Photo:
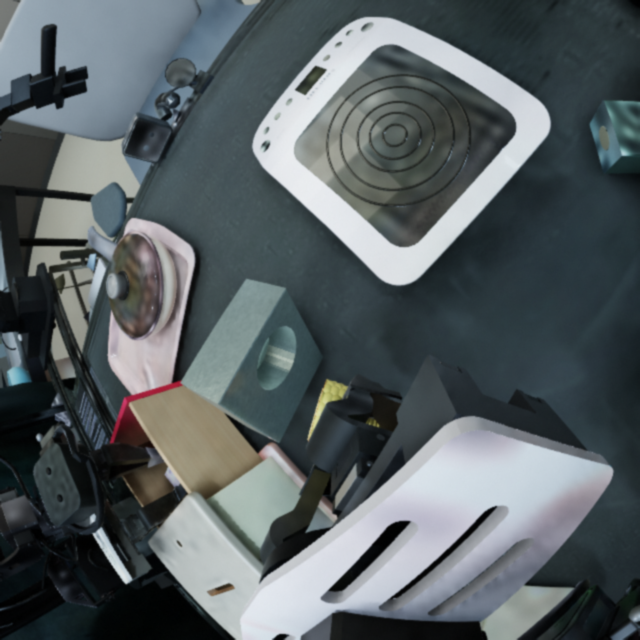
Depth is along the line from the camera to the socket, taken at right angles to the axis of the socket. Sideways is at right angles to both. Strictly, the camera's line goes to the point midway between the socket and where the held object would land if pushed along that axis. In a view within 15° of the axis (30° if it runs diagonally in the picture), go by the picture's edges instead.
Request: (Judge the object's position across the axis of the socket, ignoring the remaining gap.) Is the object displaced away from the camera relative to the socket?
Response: No

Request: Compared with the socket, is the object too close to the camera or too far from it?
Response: Too close

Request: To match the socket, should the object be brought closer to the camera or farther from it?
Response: Farther

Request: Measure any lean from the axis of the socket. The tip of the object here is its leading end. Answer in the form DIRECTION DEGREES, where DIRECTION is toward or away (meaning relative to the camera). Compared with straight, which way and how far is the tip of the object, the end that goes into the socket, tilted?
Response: toward 20.2

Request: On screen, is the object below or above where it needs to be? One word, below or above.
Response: below

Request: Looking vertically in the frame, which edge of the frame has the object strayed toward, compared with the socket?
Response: The bottom edge
